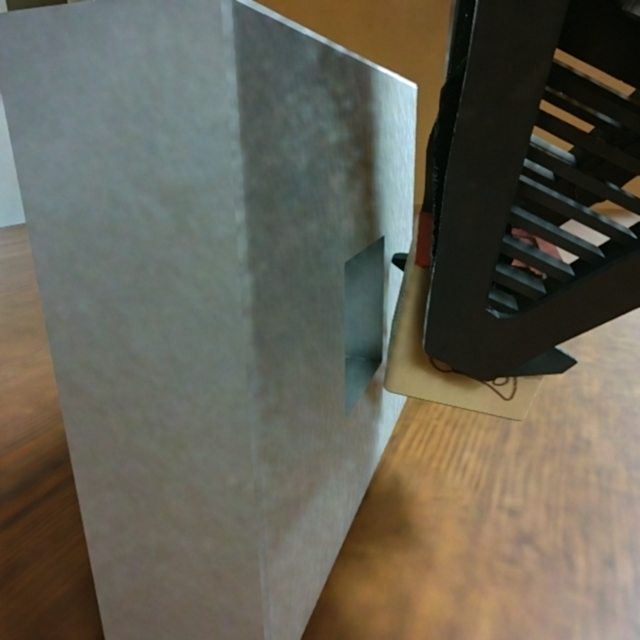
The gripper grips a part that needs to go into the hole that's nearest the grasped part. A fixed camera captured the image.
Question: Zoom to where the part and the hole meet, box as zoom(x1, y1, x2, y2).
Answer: zoom(150, 70, 540, 460)
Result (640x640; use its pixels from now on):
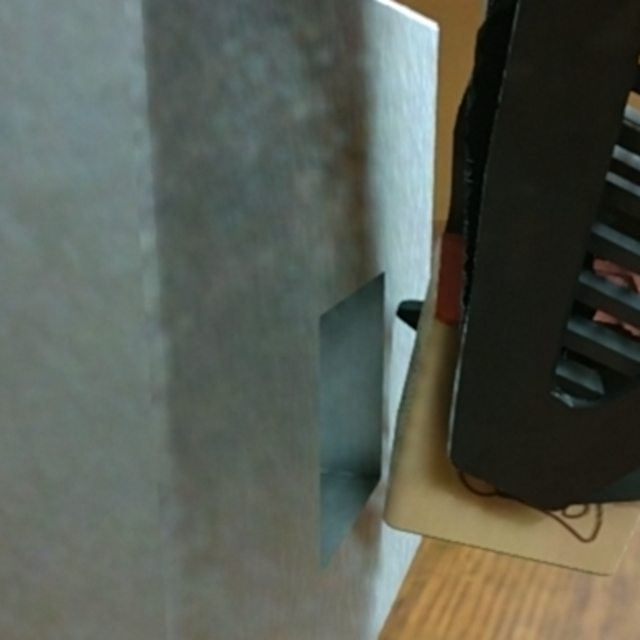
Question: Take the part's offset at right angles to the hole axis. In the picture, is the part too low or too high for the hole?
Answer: It's too high in the picture.
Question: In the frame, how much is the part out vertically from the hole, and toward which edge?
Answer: 5.7 mm, toward the top edge
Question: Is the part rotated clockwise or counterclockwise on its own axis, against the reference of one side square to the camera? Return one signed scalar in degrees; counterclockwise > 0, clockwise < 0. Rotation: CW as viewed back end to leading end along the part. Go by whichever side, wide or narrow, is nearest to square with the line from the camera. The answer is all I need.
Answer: +28
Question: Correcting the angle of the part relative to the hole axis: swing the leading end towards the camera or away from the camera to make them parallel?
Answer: away
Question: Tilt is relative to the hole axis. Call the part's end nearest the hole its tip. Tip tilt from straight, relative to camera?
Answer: 14° toward the camera.
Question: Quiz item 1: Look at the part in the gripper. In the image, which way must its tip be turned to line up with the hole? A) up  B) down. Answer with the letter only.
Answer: B
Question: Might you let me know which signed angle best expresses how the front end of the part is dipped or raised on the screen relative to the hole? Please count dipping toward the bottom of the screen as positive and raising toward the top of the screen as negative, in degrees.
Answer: -7°
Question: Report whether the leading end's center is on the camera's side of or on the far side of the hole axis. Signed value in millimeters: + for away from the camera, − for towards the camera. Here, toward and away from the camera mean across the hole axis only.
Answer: +3.5
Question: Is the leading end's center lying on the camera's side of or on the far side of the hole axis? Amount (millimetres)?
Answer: 3.5 mm to the far side
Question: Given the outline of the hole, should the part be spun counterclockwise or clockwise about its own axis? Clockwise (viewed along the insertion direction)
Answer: clockwise
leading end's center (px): (411,372)
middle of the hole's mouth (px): (355,411)
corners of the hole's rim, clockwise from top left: (318,316), (385,270), (381,478), (320,576)
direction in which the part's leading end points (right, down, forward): [-0.97, -0.21, 0.09]
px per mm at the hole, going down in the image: 7.6
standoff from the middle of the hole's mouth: 6.3 mm
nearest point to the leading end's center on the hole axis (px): (403,415)
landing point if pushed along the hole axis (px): (365,368)
